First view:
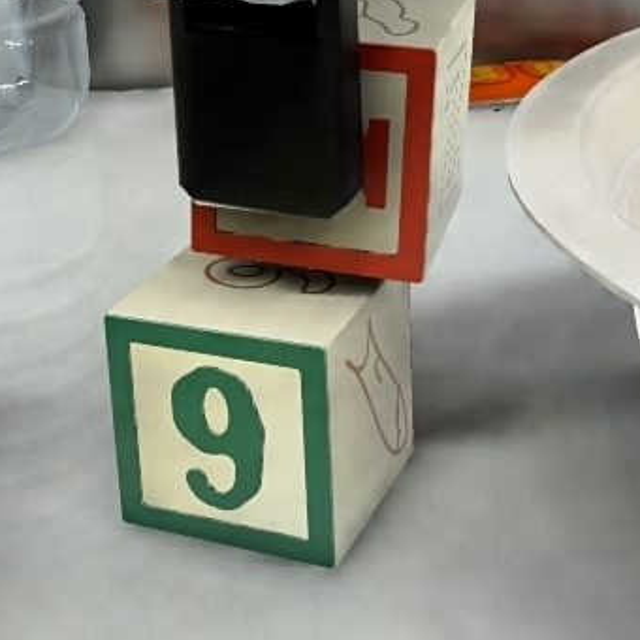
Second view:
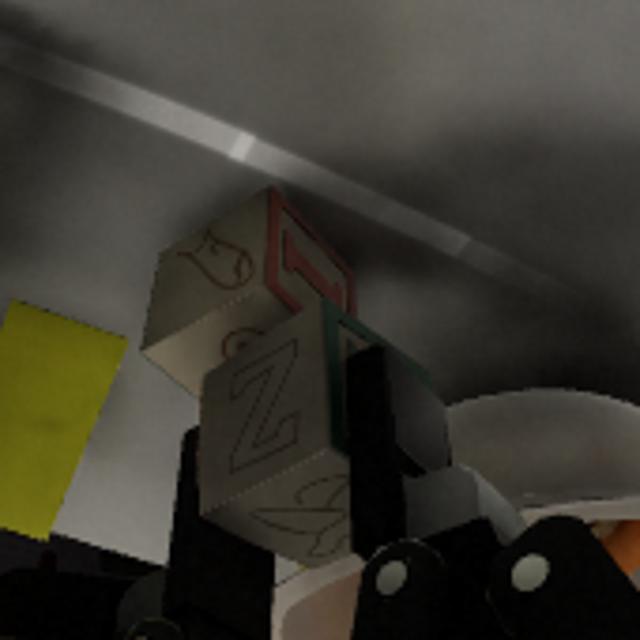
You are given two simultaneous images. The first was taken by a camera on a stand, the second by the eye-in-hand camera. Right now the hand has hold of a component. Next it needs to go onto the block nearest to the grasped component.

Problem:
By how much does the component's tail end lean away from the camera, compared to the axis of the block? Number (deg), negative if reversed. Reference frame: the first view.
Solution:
-2

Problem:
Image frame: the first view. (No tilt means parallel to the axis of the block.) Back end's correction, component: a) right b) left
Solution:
b

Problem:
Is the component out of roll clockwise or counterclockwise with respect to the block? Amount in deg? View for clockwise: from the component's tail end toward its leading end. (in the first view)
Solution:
Counterclockwise, 8°

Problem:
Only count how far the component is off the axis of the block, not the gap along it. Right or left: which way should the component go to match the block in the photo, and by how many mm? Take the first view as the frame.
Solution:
Left, 10 mm

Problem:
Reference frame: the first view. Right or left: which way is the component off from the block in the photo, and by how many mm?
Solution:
Right, 10 mm

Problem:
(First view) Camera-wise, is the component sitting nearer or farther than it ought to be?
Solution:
farther

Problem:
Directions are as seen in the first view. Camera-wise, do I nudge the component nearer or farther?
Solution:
nearer
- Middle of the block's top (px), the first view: [261, 281]
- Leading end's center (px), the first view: [332, 222]
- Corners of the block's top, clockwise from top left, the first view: [100, 313], [208, 227], [411, 250], [326, 348]
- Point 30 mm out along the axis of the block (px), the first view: [248, 53]
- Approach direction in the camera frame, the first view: [0.07, 0.95, 0.29]
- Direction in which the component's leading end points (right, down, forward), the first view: [0.00, 0.94, 0.34]
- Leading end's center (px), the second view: [316, 373]
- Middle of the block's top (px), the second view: [249, 365]
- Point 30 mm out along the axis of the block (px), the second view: [239, 497]
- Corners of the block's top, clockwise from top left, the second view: [137, 352], [265, 282], [361, 377], [236, 433]
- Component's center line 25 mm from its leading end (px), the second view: [321, 493]
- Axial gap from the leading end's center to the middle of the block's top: 4 mm
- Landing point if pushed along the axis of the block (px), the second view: [317, 356]
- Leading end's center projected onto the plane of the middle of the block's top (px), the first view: [333, 252]

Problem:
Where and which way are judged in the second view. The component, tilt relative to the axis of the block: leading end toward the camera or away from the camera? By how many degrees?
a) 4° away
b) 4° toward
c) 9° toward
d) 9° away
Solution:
b

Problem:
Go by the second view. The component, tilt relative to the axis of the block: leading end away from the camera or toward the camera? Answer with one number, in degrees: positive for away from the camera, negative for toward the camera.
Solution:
-4
